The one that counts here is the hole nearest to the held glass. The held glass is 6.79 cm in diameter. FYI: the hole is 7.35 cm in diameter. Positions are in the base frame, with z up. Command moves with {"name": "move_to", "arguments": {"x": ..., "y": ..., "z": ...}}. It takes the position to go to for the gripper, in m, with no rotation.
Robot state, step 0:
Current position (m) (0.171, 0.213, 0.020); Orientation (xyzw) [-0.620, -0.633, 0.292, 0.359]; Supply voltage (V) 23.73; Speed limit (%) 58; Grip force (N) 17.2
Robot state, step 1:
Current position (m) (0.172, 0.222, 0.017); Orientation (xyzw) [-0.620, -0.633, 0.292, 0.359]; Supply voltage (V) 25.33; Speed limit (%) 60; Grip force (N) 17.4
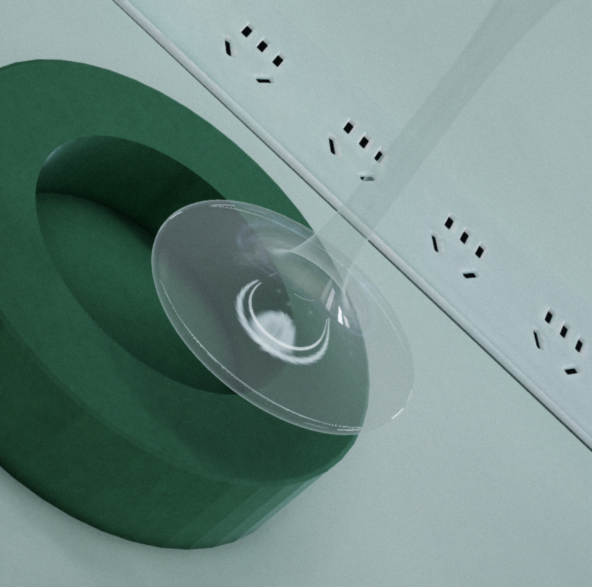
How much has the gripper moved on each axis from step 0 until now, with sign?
(0.001, 0.009, -0.003)
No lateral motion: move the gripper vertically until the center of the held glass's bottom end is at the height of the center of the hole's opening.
{"name": "move_to", "arguments": {"x": 0.172, "y": 0.222, "z": 0.001}}
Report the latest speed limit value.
60%
